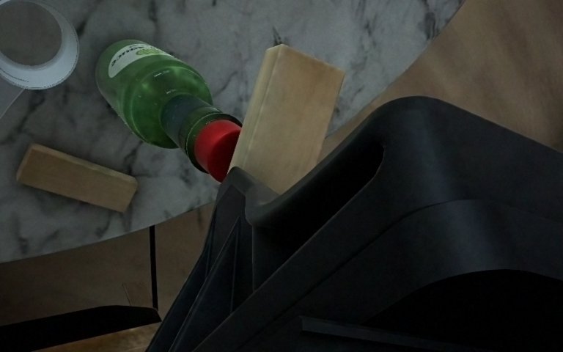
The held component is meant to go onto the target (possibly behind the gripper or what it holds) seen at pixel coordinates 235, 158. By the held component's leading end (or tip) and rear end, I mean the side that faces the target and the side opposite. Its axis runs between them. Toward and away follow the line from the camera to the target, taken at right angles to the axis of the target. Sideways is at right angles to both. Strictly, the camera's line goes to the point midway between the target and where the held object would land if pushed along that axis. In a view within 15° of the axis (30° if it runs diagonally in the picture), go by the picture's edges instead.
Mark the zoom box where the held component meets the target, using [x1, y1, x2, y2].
[140, 30, 450, 340]
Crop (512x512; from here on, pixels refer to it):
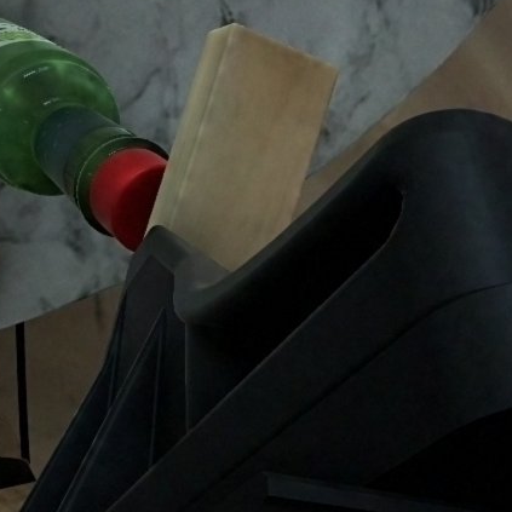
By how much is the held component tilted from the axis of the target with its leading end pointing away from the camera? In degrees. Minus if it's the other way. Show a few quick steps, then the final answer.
If it were straight, the held component would be seen about 35° from end-on
It's seen about 20° from end-on
Its rear end leans 35 - 20 = 15° towards the camera, so its leading end points away from the camera
Answer: 15
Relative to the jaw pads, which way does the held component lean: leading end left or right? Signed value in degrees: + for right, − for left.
0
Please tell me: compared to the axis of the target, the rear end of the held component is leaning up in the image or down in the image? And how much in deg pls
up, 6 degrees
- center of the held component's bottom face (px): (207, 218)
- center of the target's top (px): (157, 211)
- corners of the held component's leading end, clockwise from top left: (208, 30), (308, 73), (206, 393), (100, 370)
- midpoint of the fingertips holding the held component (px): (204, 256)
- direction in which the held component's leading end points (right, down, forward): [-0.37, -0.13, 0.92]
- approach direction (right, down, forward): [-0.49, -0.36, 0.79]
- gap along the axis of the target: 19.6 mm
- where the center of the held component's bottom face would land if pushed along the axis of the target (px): (169, 190)
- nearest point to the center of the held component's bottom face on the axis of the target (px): (194, 241)
